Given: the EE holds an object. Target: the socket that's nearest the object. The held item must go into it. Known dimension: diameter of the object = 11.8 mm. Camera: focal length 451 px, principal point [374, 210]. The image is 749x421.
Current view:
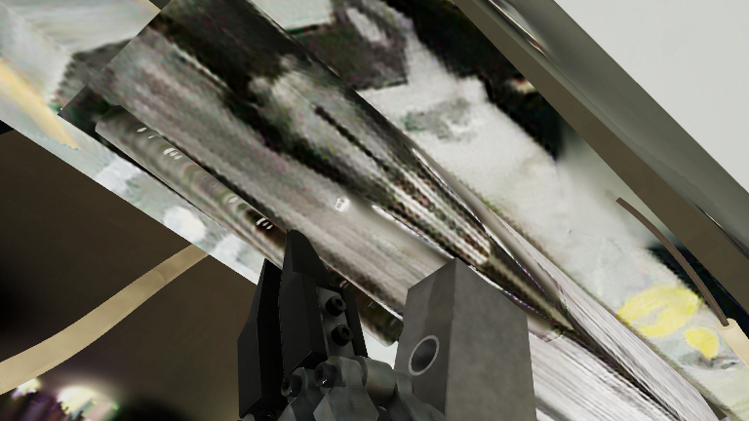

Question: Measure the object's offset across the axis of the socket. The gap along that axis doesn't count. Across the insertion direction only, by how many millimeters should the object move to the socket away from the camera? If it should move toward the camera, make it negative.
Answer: -3.1 mm
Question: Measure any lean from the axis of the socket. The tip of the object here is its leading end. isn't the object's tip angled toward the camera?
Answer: yes
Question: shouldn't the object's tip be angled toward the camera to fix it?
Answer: no
